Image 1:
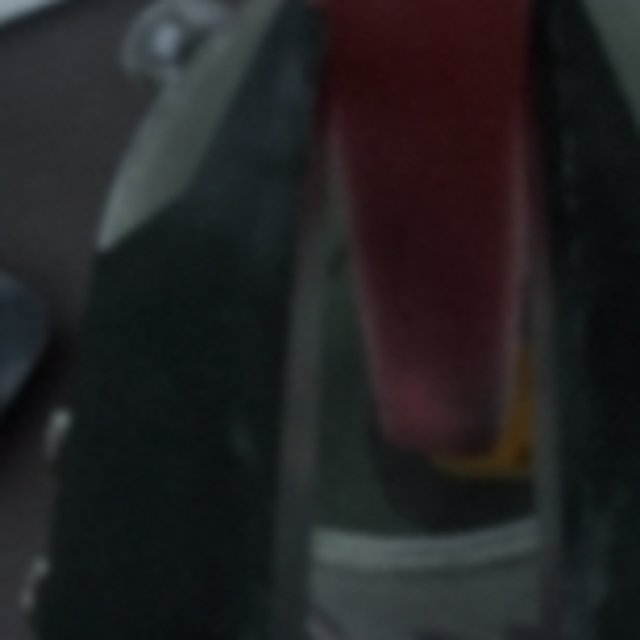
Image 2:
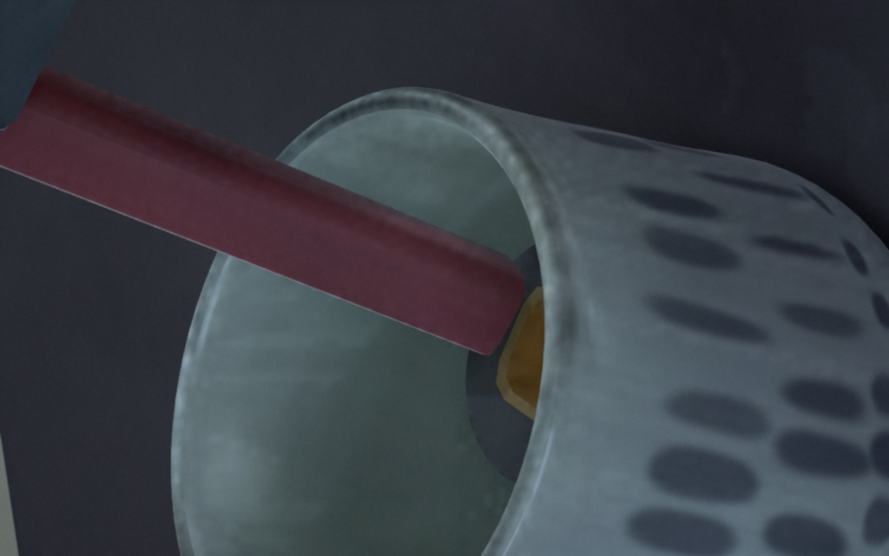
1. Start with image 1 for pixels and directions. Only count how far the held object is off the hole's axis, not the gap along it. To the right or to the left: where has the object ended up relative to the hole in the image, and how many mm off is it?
To the left, 3.4 mm
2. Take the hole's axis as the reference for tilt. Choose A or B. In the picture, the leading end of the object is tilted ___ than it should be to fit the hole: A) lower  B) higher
B
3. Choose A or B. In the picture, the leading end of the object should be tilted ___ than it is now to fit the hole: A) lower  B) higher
A
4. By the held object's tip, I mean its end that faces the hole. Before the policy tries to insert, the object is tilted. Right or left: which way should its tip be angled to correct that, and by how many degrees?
Right, 16 degrees
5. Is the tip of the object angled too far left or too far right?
Too far left
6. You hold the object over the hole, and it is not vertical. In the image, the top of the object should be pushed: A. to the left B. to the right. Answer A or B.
A
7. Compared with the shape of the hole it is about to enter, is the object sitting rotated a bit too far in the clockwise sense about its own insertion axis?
Yes
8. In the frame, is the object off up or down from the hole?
down
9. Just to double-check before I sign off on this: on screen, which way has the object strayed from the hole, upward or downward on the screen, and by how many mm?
Downward, 6.7 mm
